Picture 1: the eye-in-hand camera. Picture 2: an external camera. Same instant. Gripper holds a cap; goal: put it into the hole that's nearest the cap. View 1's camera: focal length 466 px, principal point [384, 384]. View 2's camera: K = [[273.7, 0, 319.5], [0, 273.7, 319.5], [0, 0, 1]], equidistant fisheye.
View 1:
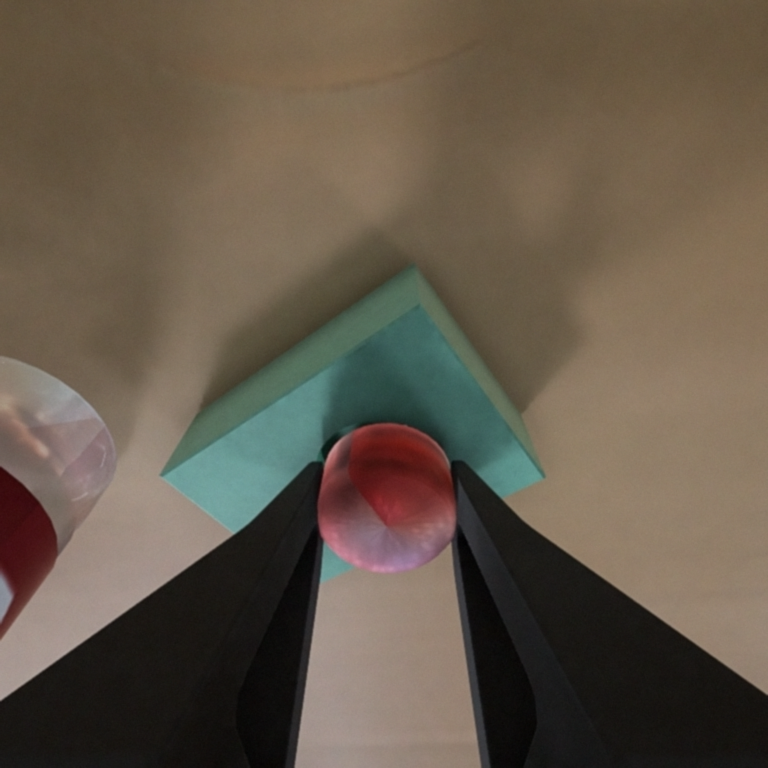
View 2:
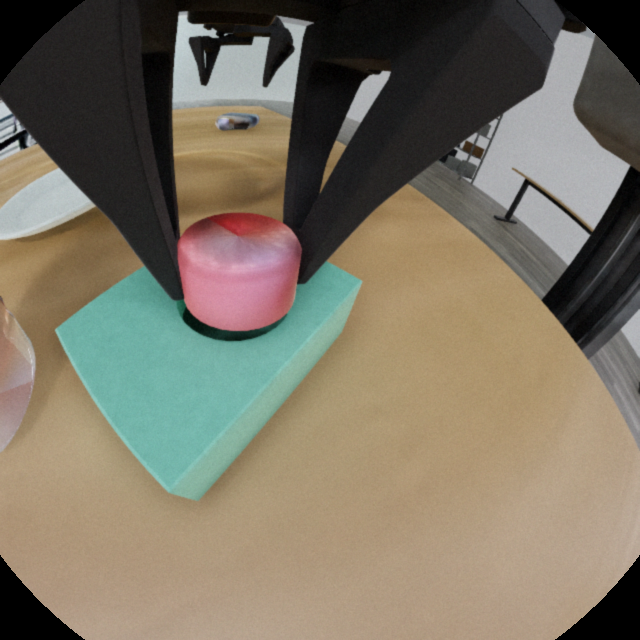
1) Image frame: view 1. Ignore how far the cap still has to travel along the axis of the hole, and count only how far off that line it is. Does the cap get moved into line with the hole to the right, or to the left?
left
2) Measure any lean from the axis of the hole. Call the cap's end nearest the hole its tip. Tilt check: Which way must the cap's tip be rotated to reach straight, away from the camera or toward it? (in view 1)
The tip must be rotated 4° toward the camera.
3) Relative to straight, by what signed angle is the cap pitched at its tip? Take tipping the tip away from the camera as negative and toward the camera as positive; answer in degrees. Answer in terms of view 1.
-4°
